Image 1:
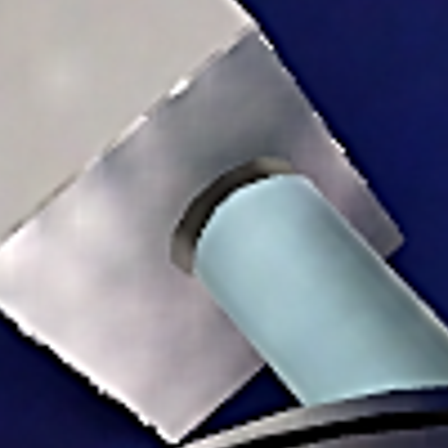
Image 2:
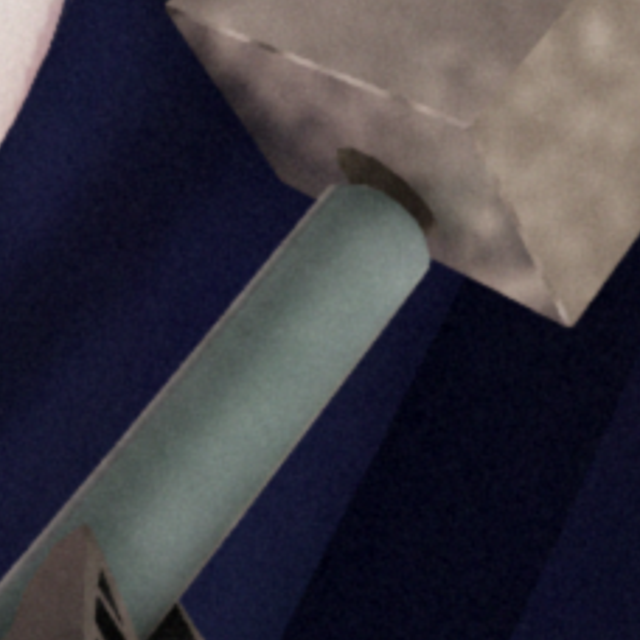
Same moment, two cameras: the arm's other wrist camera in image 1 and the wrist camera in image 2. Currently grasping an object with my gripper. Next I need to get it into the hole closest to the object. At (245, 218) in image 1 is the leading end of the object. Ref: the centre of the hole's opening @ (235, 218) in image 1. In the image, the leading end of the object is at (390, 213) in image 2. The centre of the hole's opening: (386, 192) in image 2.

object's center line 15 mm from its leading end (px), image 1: (317, 302)
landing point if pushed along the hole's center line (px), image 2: (399, 201)
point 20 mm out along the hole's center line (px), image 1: (334, 330)
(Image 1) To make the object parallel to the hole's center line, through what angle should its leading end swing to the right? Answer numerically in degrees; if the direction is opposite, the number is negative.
-0.9
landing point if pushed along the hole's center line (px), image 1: (234, 206)
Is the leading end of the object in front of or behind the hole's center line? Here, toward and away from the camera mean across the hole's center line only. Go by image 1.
in front
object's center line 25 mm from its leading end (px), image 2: (278, 352)
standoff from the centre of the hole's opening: 2.3 mm
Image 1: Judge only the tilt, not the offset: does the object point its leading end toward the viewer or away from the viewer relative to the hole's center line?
away
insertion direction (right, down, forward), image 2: [0.64, -0.68, 0.36]
